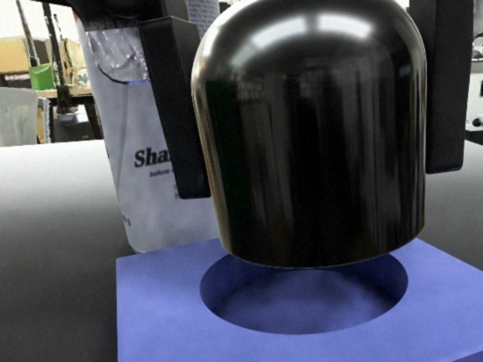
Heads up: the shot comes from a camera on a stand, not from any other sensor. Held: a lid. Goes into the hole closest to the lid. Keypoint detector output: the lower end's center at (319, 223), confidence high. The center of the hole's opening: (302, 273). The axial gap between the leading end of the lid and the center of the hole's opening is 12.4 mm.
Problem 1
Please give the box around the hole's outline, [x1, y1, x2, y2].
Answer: [199, 235, 407, 334]
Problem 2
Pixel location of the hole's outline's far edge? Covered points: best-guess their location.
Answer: (302, 235)
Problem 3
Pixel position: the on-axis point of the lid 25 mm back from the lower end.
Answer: (310, 125)
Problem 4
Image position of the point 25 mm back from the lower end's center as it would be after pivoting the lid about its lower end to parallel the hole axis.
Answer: (316, 125)
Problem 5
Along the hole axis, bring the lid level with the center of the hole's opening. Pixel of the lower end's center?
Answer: (321, 265)
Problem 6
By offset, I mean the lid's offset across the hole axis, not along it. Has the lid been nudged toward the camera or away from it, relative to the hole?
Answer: Away from it
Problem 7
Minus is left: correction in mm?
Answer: -5.2 mm
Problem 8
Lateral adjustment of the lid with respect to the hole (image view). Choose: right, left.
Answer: Left
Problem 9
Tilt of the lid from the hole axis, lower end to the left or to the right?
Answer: right
